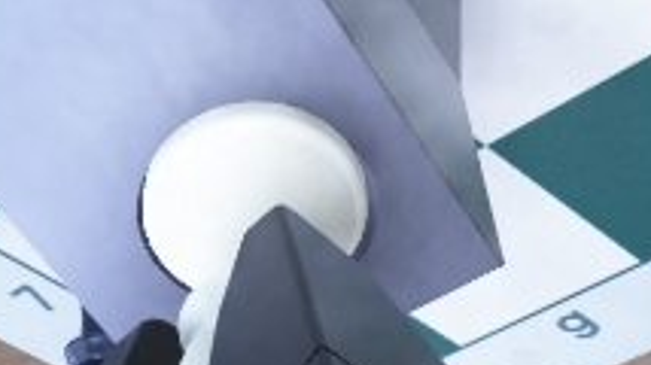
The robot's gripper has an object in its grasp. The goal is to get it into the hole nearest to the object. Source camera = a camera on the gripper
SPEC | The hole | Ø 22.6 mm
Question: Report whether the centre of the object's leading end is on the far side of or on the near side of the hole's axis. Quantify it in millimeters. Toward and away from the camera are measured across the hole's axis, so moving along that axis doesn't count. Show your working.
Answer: Leading end at (255, 192), hole at (258, 212)
Gap along the axis ≈ 0.1 mm
Pushed straight in, it lands at (255, 191)
Its miss has a component of 21.1 px to the near side
Scale that way ≈ 8.95 px/mm
Offset = 21.1 / 8.95 = 2.4 mm
Answer: near side, 2.4 mm
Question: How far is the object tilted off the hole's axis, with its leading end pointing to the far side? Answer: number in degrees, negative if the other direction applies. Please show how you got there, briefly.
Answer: Leading end at (255, 192)
10 mm back along its center line: (255, 255)
If it were straight, that would be at (255, 256)
The difference has a component of 0.6 px to the near side
At about 9.44 px/mm, that's 0.6 / 9.44 = 0.1 mm
Its back end leans asin(0.1 / 10) = 1° that way, so its leading end points to the far side
Answer: 1
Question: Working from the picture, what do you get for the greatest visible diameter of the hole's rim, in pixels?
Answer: 242 px
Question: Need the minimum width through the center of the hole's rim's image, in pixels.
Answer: 200 px
